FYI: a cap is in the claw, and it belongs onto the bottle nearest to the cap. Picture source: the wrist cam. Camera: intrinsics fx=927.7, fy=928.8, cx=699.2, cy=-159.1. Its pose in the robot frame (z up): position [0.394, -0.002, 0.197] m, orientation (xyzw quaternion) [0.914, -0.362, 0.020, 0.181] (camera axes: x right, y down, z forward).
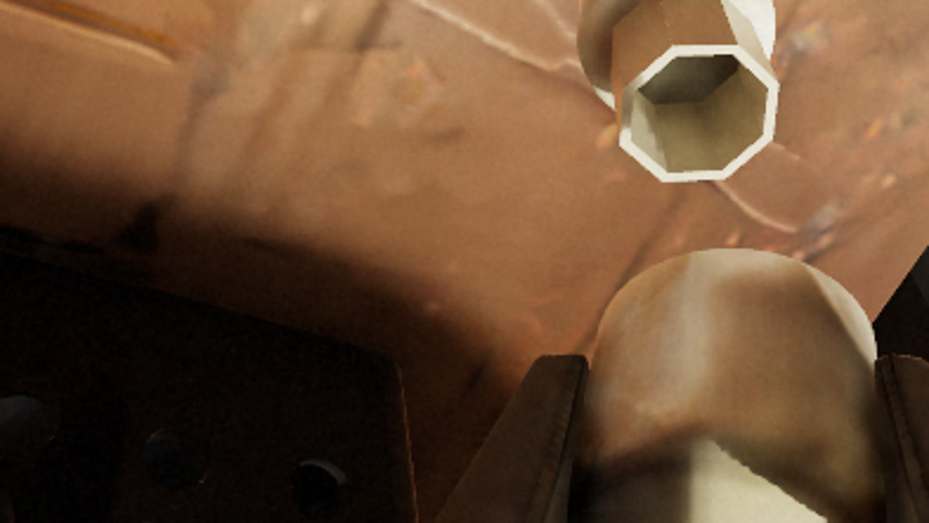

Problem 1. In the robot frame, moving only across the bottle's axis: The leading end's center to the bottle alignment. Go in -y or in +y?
+y

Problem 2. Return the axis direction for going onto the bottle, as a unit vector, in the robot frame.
[0.00, 0.00, -1.00]

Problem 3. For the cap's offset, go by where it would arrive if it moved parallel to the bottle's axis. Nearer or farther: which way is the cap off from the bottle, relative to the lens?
Farther

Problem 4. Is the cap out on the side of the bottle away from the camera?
Yes

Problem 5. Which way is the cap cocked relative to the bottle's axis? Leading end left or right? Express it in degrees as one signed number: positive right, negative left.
15

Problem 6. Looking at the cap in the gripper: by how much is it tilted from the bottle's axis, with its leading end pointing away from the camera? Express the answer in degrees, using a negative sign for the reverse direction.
0

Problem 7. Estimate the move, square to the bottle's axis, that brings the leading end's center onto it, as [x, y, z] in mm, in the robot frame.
[3.8, 1.2, 0.0]
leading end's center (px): (735, 344)
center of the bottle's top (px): (699, 114)
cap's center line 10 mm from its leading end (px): (730, 440)
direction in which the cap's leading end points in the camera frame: [0.08, -0.37, 0.93]
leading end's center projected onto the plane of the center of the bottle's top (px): (684, 137)
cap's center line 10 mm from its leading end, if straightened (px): (758, 435)
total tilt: 15°
